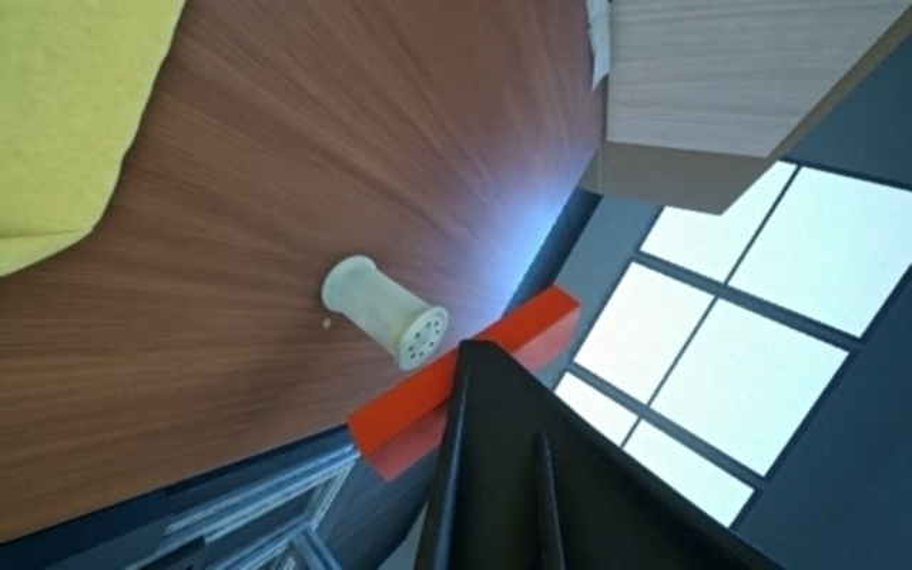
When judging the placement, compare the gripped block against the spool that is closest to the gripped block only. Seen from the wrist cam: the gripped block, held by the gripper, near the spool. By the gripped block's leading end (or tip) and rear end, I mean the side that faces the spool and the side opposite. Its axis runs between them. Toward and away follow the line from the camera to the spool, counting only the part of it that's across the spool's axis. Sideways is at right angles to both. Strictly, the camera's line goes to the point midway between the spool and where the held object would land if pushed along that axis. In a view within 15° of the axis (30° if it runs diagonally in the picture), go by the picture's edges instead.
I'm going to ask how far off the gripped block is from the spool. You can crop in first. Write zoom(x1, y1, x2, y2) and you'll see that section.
zoom(360, 210, 700, 550)
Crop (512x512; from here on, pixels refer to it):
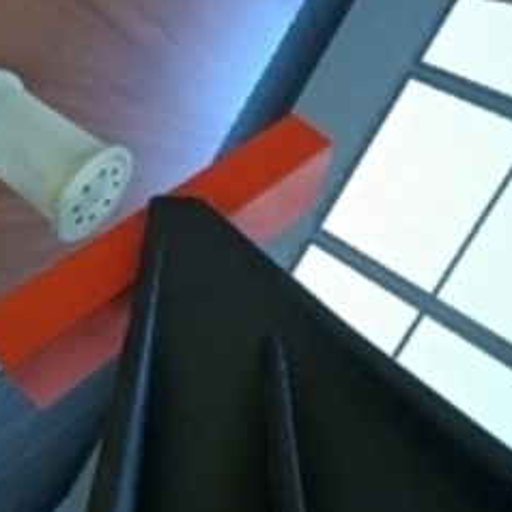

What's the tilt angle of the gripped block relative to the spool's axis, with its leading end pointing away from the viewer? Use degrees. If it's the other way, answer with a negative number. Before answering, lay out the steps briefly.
If it were straight, the gripped block would be seen about 74° from end-on
It's seen about 64° from end-on
Its rear end leans 74 - 64 = 10° toward the viewer, so its leading end points away from the viewer
=> 10

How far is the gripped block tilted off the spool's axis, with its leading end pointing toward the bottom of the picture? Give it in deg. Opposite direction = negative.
-13
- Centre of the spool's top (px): (98, 196)
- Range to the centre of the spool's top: 12.6 cm
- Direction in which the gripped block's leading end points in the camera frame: [-0.56, -0.55, 0.61]
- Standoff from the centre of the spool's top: 19.8 mm
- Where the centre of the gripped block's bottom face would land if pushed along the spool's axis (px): (103, 187)
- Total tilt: 16°
